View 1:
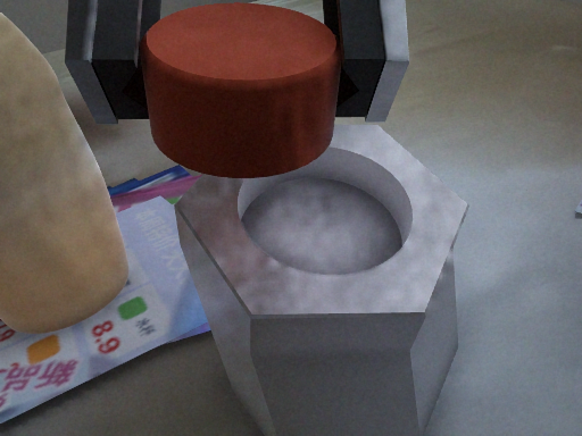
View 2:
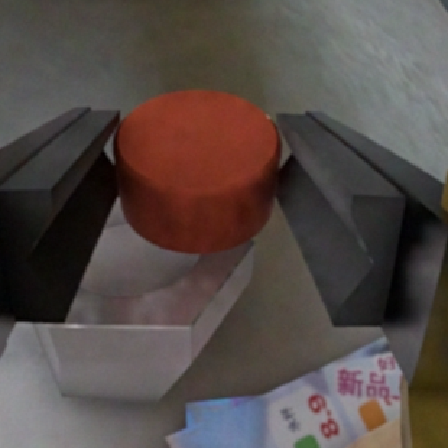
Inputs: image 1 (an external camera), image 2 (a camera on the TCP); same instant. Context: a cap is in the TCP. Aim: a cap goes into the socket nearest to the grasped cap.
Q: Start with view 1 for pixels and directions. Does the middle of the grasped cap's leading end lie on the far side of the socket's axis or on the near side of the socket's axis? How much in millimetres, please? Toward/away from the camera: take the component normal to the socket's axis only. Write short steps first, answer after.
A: View 1: leading end at (243, 124), socket at (325, 203)
View 2: leading end at (197, 194), socket at (129, 240)
Let g be the gap along the axis, d the offset away from view 1's camera, and s the offset to the right in view 1
s ≈ -20.4 mm
In view 1 it looks 14.7 mm out along the axis: 0.69 g + 0.72 d + 0.08 s = 14.7
In view 2 it looks 9.9 mm out along the axis: 0.74 g - 0.65 d + 0.18 s = 9.9
Solving: g = 20.8 mm, d = 2.8 mm
Answer: Far side, 2.8 mm
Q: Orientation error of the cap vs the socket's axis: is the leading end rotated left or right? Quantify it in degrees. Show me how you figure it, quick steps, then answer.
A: Leading end at (243, 124)
20 mm back along its center line: (242, 36)
If it were straight, that would be at (242, 42)
The difference has a component of 1.3 px left
At about 5.12 px/mm, that's 1.3 / 5.12 = 0.3 mm
Its back end leans asin(0.3 / 20) = 1° that way, so its leading end points right
Answer: Right, 1°
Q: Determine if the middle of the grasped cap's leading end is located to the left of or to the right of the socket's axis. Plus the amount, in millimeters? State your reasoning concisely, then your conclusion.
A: Leading end at (243, 124), socket at (325, 203)
Gap along the axis ≈ 20.8 mm
Pushed straight in, it lands at (244, 190)
Its miss has a component of 81.9 px left
Scale that way ≈ 4.01 px/mm
Offset = 81.9 / 4.01 = 20.4 mm
Answer: Left, 20.4 mm
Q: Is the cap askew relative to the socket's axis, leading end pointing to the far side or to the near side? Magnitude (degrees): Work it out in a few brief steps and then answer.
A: If it were straight, the cap would be seen about 52° from end-on
It's seen about 59° from end-on
Its back end leans 59 - 52 = 7° to the far side, so its leading end points to the near side
Answer: Near side, 7°
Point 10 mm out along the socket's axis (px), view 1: (329, 174)
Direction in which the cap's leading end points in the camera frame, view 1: [-0.05, 0.75, 0.66]
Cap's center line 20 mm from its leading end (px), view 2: (197, 133)
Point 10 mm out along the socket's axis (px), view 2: (126, 214)
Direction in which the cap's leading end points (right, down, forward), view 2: [0.00, 0.61, 0.79]
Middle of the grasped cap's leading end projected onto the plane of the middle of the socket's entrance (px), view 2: (197, 252)
